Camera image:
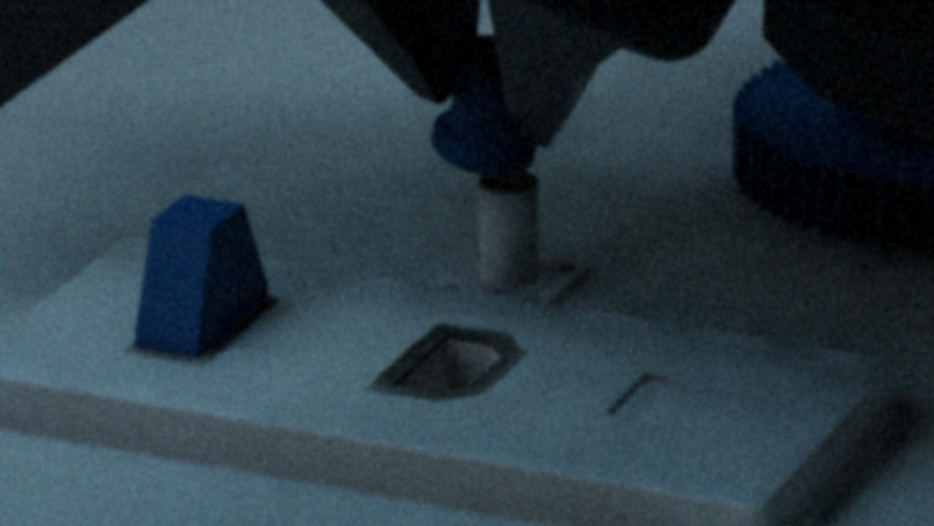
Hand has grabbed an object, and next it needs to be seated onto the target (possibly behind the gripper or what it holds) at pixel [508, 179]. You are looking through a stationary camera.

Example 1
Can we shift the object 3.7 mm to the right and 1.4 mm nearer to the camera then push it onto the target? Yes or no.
No. Tilt the object's rear end 13° to the left and 6° further from the camera, pivoting on its leading end. Then make that move, and slide it straight on.
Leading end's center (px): [481, 151]
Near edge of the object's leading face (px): [480, 176]
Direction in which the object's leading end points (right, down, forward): [-0.21, 0.84, 0.51]
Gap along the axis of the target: 3.7 mm
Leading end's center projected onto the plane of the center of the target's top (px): [482, 176]
